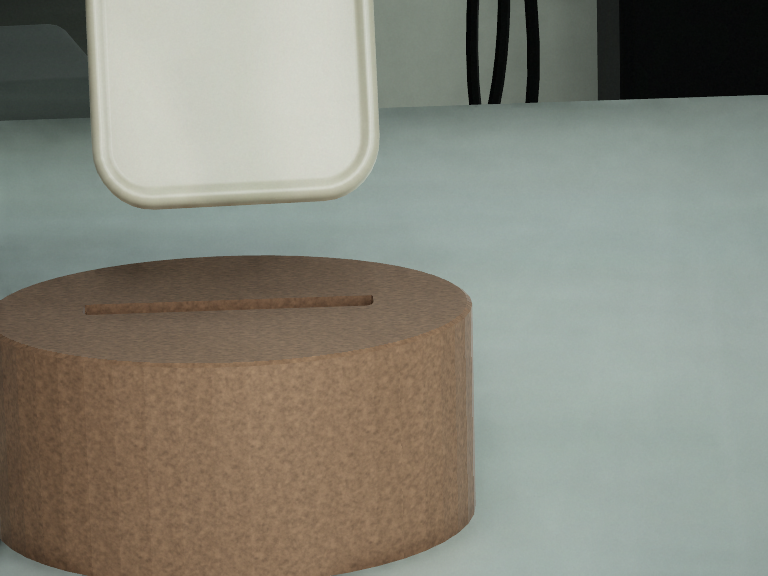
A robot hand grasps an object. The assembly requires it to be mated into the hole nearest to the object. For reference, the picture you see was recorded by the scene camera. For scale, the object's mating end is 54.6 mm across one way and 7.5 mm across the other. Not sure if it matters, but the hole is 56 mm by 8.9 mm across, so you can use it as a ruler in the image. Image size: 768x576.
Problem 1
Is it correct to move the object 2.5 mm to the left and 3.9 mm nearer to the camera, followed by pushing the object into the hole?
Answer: Not yet. That move goes the wrong way. Tilt the object's rear end 14° nearer to the camera, pivoting on its leading end. Shift the object 2.5 mm to the left and 3.9 mm further from the camera. Then slide it straight in.
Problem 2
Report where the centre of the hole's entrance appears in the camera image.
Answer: (228, 305)
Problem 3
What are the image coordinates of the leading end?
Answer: (238, 205)
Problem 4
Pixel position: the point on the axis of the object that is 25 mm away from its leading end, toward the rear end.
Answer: (232, 73)
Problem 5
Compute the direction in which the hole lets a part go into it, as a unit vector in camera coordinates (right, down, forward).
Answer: [0.02, 0.98, 0.22]
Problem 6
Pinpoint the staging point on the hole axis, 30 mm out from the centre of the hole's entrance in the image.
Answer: (223, 151)
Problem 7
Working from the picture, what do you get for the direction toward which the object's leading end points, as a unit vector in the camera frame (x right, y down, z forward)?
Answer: [0.05, 1.00, -0.02]
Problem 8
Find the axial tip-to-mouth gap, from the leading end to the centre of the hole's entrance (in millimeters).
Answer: 20.2 mm
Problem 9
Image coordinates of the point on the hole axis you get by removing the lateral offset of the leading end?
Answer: (224, 201)
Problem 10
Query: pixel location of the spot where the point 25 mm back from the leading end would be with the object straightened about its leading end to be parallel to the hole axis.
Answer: (233, 74)
